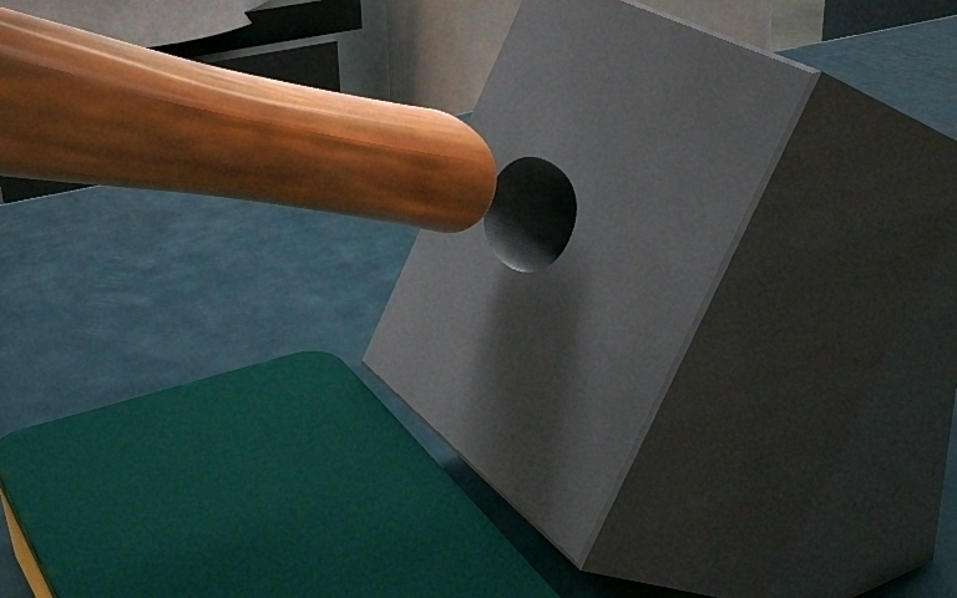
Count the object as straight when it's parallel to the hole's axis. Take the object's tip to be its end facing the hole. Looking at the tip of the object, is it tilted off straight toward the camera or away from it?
Away
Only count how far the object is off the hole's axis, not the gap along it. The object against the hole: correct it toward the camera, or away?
away
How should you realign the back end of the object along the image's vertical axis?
Tilt it up
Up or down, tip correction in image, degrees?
Down 7°
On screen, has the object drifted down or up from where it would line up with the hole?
Up
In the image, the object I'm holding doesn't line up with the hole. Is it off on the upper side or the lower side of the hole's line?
upper
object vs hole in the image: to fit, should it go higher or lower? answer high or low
low
